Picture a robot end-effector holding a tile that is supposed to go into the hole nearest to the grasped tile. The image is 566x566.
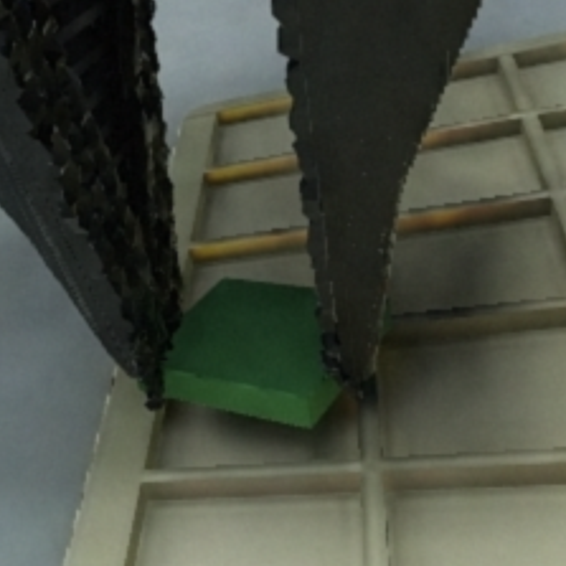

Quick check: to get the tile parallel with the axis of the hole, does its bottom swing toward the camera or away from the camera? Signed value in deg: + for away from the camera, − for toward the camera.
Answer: 5
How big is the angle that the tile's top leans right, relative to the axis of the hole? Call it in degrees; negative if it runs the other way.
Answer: 3
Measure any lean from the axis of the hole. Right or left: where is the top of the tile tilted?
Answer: right
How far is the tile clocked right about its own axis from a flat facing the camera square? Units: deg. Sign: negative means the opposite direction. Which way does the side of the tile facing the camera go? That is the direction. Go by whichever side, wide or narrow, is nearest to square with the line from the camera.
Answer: -31
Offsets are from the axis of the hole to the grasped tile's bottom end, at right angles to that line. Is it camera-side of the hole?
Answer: No.
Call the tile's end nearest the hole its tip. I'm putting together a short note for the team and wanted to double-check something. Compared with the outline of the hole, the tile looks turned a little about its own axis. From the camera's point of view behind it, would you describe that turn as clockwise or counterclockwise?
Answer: Clockwise
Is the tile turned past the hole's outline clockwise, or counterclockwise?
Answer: clockwise
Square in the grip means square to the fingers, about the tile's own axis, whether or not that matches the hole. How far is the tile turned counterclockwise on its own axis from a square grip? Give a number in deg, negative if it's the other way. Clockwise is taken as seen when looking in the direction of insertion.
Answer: -18
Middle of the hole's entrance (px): (252, 396)
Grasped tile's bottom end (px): (264, 358)
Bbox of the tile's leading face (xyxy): [137, 302, 393, 430]
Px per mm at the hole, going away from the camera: 4.5
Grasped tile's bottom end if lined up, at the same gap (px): (248, 376)
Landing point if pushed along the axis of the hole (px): (268, 378)
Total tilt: 5°
